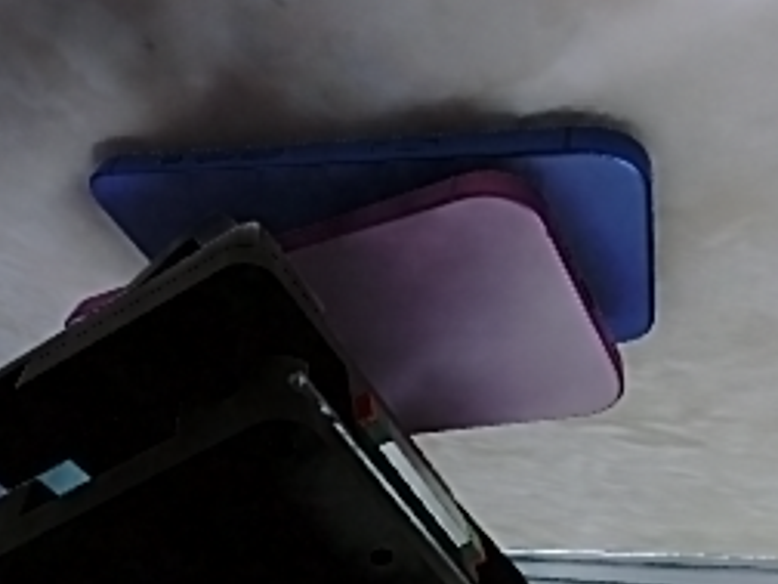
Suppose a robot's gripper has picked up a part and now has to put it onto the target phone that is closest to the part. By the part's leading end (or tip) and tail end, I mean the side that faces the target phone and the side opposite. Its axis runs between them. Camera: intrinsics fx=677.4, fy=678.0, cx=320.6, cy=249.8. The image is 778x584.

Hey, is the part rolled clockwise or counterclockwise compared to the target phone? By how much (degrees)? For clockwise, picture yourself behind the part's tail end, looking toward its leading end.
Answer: 15 deg counterclockwise
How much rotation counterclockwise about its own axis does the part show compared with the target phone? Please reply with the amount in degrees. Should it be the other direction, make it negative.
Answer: 15
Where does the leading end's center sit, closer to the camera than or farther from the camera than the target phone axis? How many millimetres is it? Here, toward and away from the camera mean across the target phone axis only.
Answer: 17 mm farther
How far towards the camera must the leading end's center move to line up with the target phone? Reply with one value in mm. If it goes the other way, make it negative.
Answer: 17
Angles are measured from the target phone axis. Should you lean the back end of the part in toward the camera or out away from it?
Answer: away
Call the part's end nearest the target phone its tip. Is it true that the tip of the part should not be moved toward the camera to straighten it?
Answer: No
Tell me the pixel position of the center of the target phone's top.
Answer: (347,257)
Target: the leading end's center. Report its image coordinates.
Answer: (314,339)
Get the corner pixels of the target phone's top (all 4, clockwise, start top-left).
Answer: (68,172), (651,147), (653,351), (192,313)
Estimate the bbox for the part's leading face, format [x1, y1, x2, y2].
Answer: [61, 151, 637, 441]
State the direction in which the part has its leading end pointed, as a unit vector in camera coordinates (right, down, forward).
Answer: [0.27, -0.65, 0.71]
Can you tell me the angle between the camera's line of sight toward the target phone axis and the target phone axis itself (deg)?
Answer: 57
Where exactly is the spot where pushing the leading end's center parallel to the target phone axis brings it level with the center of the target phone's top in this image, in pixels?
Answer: (333,286)
